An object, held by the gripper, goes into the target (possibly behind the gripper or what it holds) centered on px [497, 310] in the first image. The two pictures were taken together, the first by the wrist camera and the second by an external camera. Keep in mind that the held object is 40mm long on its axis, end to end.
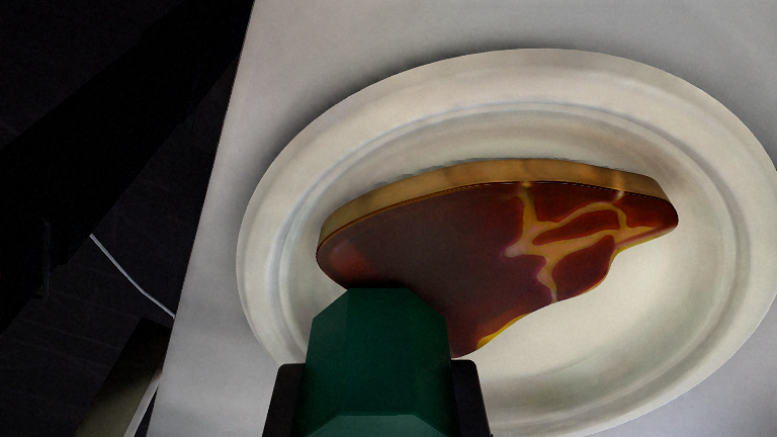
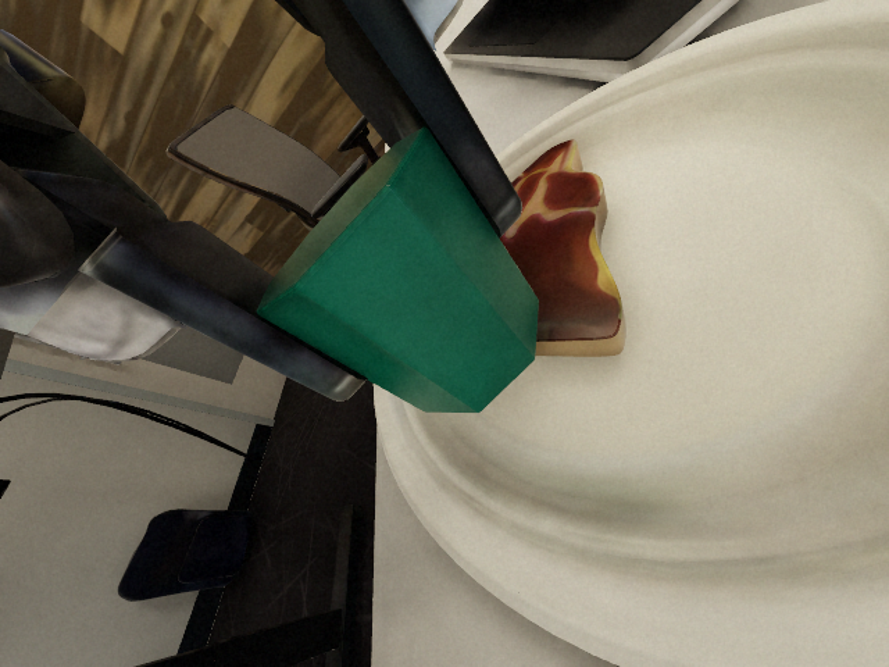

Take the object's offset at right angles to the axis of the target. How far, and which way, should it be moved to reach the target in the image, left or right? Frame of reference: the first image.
34.4 mm right

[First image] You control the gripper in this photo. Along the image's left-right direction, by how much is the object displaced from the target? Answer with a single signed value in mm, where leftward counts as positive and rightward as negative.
+34.4 mm

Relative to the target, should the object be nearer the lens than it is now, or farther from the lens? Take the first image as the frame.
Nearer

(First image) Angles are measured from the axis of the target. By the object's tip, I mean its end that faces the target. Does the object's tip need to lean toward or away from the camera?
It needs to lean toward the camera.

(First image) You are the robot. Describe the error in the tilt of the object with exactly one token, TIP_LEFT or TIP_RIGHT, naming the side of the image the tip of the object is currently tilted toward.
TIP_LEFT

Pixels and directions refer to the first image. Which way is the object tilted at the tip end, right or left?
Left
